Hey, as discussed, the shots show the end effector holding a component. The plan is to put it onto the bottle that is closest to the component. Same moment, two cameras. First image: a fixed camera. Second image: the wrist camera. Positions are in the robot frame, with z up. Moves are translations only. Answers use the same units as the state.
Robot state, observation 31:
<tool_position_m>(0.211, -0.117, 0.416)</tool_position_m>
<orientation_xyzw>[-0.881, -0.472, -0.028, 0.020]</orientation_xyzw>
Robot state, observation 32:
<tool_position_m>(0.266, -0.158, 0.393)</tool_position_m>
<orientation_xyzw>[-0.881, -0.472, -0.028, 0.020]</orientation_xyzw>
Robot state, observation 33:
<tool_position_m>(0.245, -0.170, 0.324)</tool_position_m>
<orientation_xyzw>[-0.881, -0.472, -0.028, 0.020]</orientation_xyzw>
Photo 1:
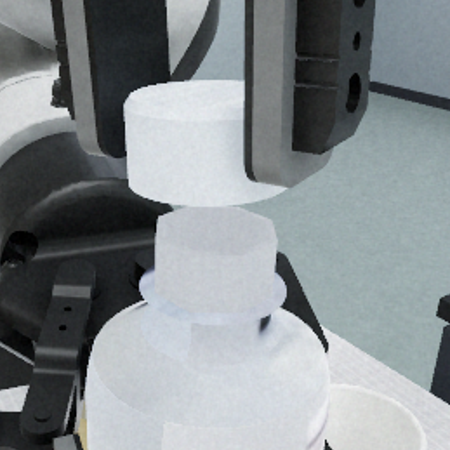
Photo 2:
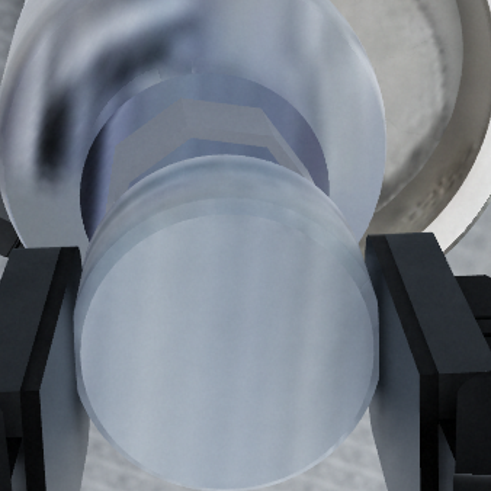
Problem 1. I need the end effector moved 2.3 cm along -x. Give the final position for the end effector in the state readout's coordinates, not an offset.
(0.222, -0.170, 0.324)
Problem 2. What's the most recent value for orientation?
[-0.881, -0.472, -0.028, 0.020]
